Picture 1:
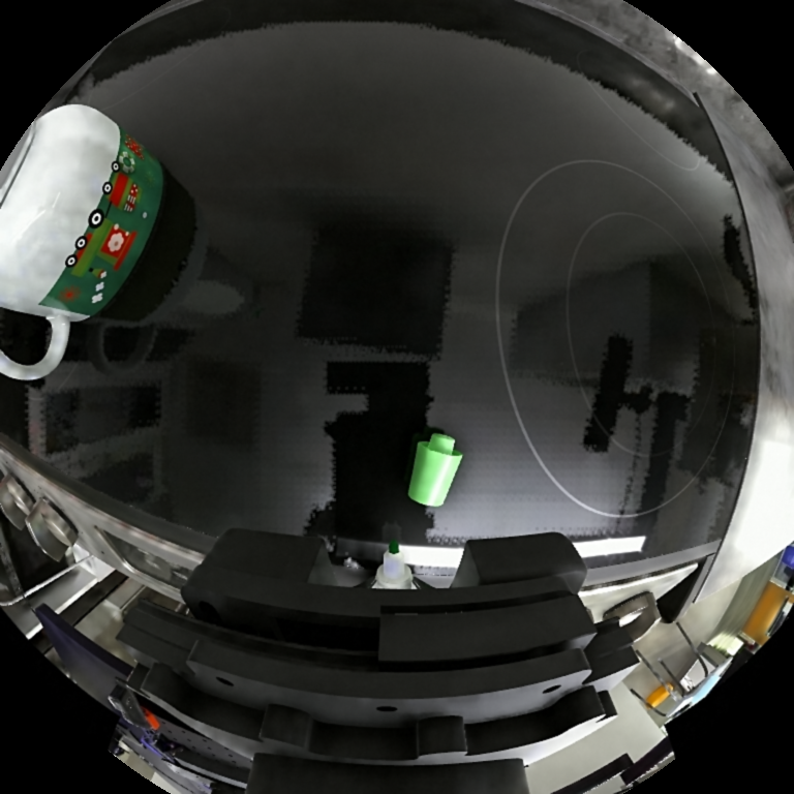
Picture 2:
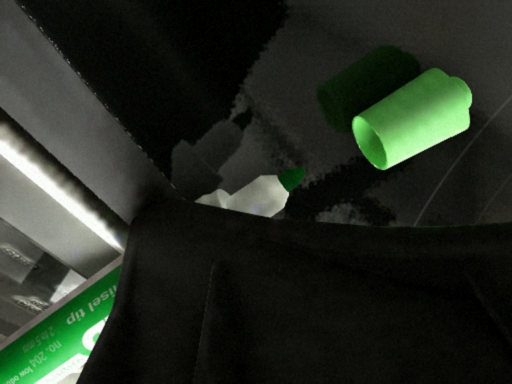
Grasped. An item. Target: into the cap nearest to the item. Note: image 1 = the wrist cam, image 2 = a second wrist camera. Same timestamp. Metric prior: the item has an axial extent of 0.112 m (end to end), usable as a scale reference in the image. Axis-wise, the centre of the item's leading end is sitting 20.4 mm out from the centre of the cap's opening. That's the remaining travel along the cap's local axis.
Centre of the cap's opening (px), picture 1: (425, 498)
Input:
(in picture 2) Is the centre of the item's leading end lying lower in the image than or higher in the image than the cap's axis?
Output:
Higher
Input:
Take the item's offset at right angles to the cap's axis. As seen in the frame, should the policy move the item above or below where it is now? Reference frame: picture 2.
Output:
Below
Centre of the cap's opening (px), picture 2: (369, 143)
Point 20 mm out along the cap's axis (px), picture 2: (302, 181)
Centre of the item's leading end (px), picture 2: (304, 169)
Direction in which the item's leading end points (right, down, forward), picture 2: [0.80, -0.57, -0.18]
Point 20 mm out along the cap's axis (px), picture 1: (413, 537)
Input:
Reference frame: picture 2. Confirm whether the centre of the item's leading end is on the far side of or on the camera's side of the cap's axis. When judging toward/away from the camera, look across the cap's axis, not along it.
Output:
Camera's side
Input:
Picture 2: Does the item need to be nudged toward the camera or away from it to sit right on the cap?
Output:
Away from it
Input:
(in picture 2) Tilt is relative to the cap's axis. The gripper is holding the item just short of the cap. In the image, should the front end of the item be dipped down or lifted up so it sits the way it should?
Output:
down
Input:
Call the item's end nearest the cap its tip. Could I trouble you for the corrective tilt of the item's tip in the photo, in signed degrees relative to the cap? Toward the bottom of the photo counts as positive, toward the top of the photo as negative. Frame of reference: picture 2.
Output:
+5°
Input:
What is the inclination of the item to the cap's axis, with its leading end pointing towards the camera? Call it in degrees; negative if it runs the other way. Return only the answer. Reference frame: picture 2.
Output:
16
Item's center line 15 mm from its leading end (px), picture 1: (394, 565)
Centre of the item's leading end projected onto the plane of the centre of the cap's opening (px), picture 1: (406, 499)
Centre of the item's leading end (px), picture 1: (393, 540)
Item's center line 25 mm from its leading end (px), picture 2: (217, 229)
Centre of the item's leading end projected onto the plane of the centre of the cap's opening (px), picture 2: (379, 126)
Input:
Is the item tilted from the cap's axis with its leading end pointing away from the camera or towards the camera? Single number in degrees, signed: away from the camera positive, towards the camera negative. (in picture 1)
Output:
-10
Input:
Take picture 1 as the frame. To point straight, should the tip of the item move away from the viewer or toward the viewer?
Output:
away
